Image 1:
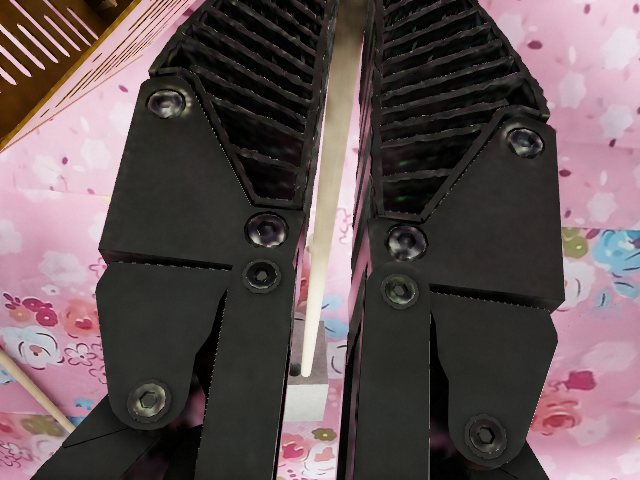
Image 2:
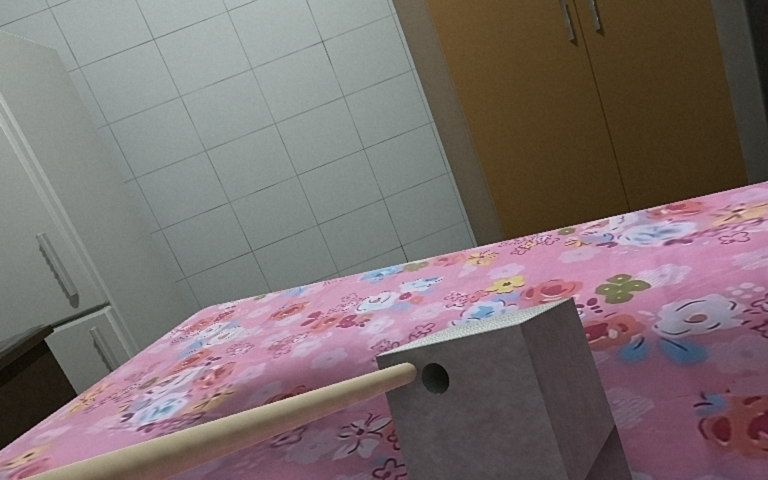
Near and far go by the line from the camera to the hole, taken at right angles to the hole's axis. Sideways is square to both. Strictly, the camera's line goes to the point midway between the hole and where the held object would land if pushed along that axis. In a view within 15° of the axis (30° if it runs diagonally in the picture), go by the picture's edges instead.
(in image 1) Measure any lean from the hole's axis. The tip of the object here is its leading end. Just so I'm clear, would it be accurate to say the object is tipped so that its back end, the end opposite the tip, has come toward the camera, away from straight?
Yes
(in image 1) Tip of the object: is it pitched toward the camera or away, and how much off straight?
Away, 4°
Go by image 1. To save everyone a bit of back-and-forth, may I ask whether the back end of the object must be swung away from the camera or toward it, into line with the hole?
Away
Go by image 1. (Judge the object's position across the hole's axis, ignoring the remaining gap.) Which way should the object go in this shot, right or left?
It should go left.
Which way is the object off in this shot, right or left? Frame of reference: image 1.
It's off to the right.
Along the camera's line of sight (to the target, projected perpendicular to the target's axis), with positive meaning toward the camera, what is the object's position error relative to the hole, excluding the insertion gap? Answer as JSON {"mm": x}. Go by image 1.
{"mm": 2}
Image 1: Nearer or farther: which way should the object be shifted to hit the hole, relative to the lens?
Farther
